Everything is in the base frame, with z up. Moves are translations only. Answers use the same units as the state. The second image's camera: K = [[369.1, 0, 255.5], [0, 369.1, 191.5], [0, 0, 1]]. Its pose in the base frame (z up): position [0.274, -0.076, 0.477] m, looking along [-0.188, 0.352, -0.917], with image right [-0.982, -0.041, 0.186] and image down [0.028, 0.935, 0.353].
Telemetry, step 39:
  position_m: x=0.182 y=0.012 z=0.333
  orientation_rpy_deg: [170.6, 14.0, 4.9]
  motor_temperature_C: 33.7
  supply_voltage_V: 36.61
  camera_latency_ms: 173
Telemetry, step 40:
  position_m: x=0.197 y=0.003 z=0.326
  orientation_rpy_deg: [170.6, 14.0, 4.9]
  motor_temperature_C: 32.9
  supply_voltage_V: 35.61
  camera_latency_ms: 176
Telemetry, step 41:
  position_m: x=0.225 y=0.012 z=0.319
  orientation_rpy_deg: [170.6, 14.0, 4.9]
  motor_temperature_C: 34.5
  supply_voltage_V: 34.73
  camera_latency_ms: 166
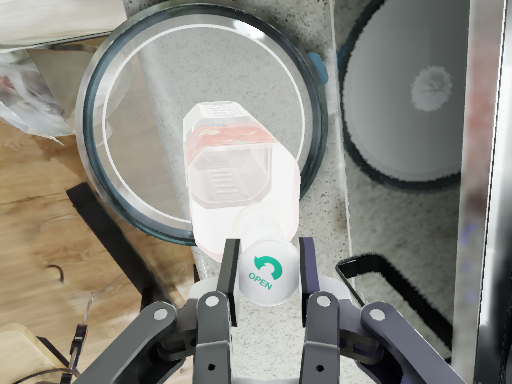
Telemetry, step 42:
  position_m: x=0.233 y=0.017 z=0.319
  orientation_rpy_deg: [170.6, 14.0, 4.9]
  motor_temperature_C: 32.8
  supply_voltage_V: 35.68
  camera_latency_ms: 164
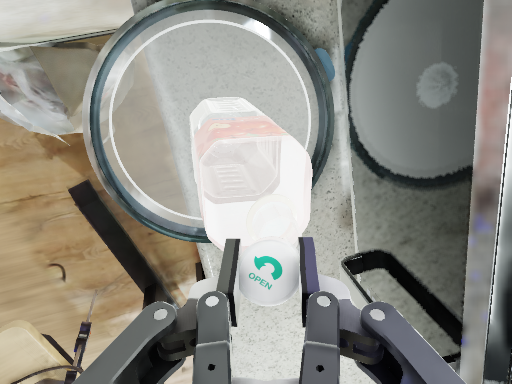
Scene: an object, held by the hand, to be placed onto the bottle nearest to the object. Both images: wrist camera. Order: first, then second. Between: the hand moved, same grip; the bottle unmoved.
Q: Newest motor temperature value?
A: 32.8 C
